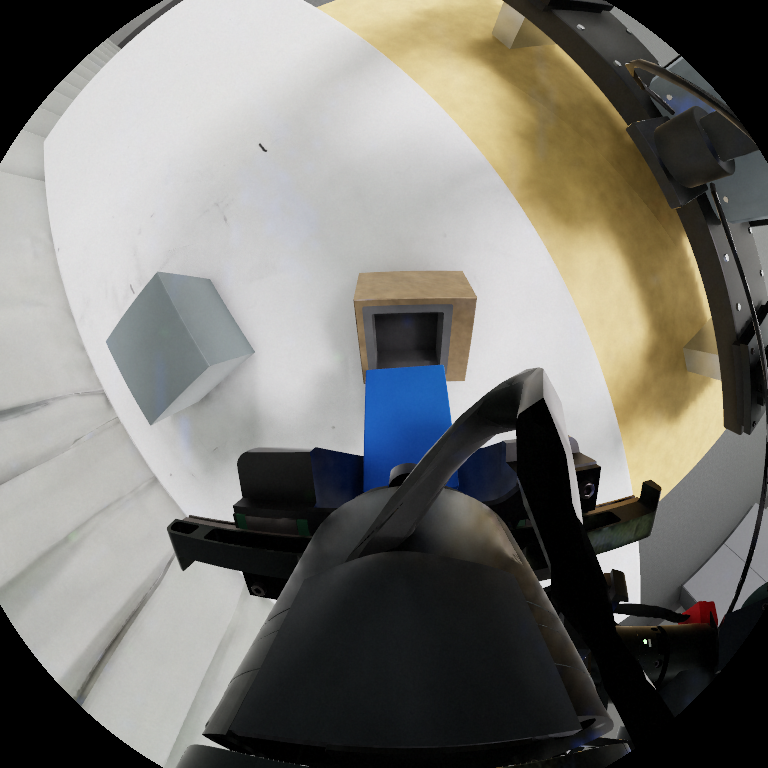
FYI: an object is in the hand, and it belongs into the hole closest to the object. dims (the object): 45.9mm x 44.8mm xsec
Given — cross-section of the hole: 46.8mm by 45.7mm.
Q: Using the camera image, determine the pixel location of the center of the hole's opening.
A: (408, 343)
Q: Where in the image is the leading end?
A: (406, 388)
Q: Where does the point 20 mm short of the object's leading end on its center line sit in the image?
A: (408, 416)
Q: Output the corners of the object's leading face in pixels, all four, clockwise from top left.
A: (365, 369), (444, 364), (440, 404), (376, 408)
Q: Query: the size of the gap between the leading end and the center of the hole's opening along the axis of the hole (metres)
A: 0.0293
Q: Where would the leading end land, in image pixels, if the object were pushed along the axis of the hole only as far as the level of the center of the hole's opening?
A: (404, 359)
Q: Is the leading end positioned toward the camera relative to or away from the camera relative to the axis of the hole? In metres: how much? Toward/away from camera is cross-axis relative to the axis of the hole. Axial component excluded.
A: 0.0138 m away
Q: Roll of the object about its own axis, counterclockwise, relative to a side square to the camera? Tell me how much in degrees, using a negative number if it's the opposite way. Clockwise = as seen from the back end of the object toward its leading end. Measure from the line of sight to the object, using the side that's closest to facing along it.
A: 1
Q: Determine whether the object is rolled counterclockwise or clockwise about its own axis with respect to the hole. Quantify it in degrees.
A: 4 degrees counterclockwise
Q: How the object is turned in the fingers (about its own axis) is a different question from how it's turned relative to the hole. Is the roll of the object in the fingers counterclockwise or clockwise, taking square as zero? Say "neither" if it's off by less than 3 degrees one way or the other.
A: neither
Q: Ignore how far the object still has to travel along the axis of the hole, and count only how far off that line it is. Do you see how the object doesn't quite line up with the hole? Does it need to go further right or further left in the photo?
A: It needs to go further right.
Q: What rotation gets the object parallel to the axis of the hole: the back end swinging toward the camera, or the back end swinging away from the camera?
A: toward
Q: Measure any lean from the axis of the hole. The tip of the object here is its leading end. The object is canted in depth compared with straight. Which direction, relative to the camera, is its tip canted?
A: Toward the camera
